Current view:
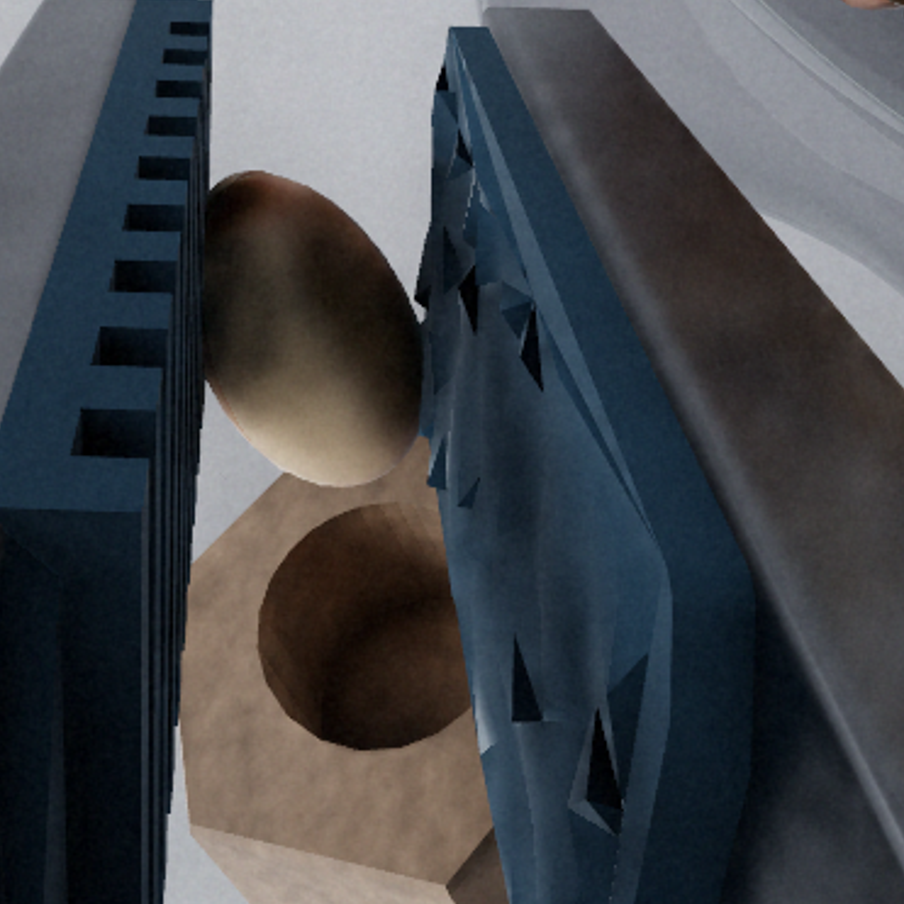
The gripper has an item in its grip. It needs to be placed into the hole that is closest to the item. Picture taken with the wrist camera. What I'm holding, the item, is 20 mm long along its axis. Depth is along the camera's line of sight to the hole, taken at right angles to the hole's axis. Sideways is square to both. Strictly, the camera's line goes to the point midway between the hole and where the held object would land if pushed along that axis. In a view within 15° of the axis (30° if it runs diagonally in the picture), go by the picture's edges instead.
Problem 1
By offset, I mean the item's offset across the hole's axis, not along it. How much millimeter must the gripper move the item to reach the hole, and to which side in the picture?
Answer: 4.2 mm to the left

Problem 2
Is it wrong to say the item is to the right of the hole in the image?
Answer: No

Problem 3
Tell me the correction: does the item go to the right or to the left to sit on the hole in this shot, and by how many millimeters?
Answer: To the left, 4.2 millimeters

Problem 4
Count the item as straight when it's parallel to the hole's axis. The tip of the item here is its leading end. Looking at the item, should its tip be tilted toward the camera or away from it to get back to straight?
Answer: away

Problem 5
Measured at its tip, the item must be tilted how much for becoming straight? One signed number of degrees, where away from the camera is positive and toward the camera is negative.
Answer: +7°

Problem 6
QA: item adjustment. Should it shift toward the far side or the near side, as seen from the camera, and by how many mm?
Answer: Far side, 2.4 mm

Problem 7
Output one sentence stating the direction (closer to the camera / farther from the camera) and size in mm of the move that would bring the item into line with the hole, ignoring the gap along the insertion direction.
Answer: Move it 2.4 mm farther from the camera.

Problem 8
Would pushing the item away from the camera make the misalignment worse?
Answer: No
